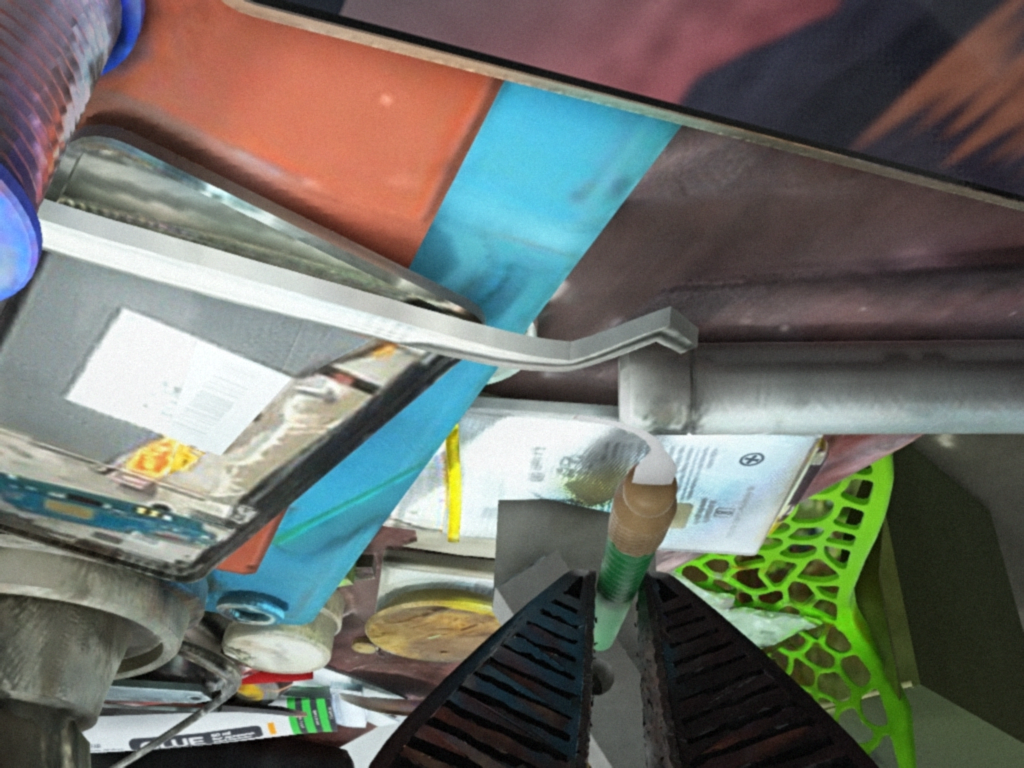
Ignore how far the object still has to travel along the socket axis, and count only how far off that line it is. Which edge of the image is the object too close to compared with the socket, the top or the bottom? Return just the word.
top

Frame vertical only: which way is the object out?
Toward the top

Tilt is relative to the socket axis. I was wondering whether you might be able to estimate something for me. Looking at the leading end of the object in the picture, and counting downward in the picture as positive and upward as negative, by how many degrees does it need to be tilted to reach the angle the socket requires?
+3°

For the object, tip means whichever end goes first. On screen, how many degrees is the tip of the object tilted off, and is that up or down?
3°, up

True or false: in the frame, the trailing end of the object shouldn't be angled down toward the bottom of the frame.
True

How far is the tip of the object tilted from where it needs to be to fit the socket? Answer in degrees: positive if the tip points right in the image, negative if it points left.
+5°

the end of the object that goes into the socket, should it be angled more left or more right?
left

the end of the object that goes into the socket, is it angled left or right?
right
